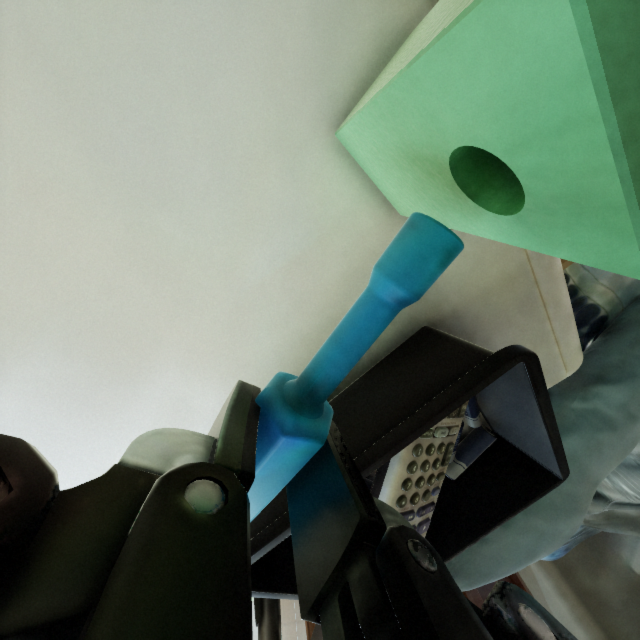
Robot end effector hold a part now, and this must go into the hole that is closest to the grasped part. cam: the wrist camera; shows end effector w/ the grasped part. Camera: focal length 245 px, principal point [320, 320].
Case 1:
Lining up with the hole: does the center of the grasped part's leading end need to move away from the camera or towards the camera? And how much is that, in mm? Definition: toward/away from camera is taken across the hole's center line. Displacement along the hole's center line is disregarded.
Towards, 4.3 mm
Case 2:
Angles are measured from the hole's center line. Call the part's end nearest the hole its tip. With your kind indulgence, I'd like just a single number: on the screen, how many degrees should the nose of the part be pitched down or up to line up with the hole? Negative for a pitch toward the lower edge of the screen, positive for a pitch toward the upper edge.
-8°
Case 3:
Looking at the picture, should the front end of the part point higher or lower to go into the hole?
lower
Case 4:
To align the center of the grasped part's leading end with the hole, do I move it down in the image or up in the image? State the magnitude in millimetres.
Up, 0.2 mm
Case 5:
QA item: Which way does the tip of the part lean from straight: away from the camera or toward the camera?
The tip leans 4° toward the camera.
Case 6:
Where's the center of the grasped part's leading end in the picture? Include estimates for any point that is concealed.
[438, 229]
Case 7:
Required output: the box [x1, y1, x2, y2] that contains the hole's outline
[448, 145, 525, 215]
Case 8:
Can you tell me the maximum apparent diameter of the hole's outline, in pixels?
90 px
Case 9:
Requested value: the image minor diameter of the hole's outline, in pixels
50 px
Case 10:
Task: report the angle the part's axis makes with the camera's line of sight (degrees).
79 degrees
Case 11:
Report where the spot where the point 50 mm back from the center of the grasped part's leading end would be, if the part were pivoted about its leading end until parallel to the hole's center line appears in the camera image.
[279, 384]
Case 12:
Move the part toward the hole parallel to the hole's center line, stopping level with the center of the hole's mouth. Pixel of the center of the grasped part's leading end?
[475, 193]
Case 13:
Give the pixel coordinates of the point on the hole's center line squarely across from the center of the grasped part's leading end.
[442, 223]
